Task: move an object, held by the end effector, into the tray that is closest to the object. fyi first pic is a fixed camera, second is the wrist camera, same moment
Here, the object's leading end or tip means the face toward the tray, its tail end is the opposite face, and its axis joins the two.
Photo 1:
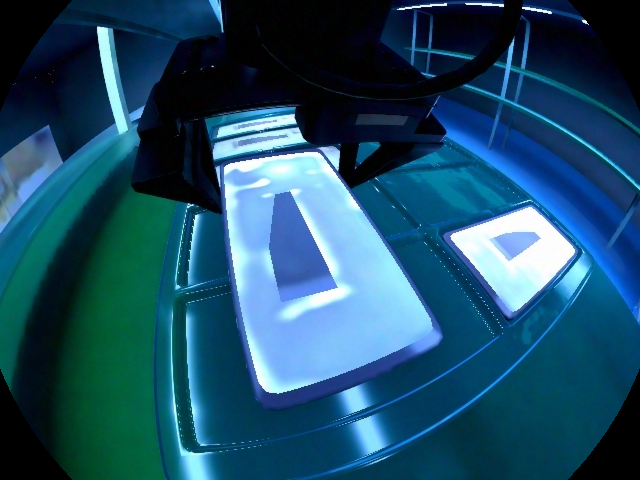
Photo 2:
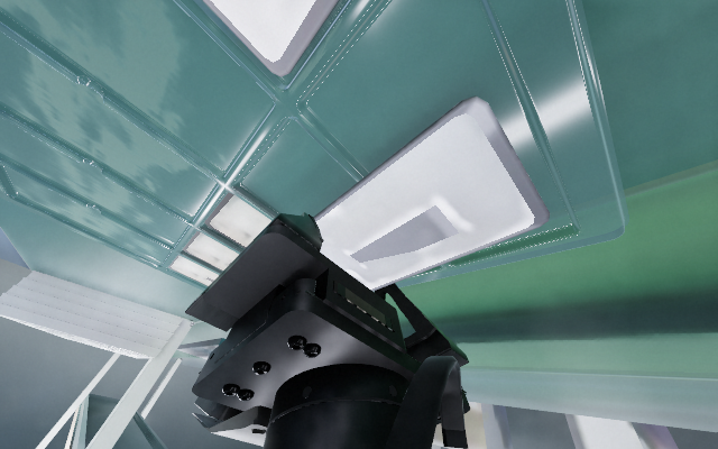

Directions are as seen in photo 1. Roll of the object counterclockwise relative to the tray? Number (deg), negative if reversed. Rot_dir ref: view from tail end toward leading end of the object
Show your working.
Across its leading end, its midline runs from [225, 244] to [365, 216]
Matched to the tray, that would run from [225, 243] to [366, 217]
So it's rolled about 2° counterclockwise
Answer: 2
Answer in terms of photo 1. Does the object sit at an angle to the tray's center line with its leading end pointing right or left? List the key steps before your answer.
Leading end at [300, 229]
10 mm back along its center line: [300, 216]
If it were straight, that would be at [298, 215]
The difference has a component of 1.6 px right
At about 1.86 px/mm, that's 1.6 / 1.86 = 0.9 mm
Its tail end leans asin(0.9 / 10) = 5° that way, so its leading end points left
Answer: left
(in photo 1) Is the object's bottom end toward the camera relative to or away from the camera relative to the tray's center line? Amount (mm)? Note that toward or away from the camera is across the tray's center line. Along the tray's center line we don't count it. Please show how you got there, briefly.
Photo 1: leading end at [300, 229], tray at [310, 260]
Photo 2: leading end at [383, 236], tray at [386, 206]
Let g be the gap along the axis, d the offset away from photo 1's camera, and s the offset to the right in photo 1
s ≈ -4.8 mm
In photo 1 it looks 18.0 mm out along the axis: 0.66 g + 0.75 d + 0.02 s = 18.0
In photo 2 it looks 1.3 mm across the axis (right is positive): -0.84 d - 0.54 s = 1.3
Solving: g = 25.7 mm, d = 1.5 mm
Answer: away, 1.5 mm
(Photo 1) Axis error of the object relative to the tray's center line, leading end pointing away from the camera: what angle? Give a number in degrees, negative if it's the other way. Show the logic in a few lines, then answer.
Leading end at [300, 229]
10 mm back along its center line: [300, 216]
If it were straight, that would be at [298, 215]
The difference has a component of 1.0 px toward the camera
At about 1.14 px/mm, that's 1.0 / 1.14 = 0.9 mm
Its tail end leans asin(0.9 / 10) = 5° that way, so its leading end points away from the camera
Answer: 5
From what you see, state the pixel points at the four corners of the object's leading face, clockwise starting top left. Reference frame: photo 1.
[220, 165], [319, 151], [443, 342], [262, 415]
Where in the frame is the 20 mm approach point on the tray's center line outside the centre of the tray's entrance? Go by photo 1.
[309, 237]
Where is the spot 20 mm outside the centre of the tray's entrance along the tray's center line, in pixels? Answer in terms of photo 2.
[383, 225]
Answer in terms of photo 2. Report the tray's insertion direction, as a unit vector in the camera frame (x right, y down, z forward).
[0.20, -0.73, 0.66]
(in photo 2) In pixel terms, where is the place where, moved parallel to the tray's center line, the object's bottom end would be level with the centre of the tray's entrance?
[387, 211]
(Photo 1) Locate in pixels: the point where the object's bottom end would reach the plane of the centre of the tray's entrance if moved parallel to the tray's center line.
[303, 259]
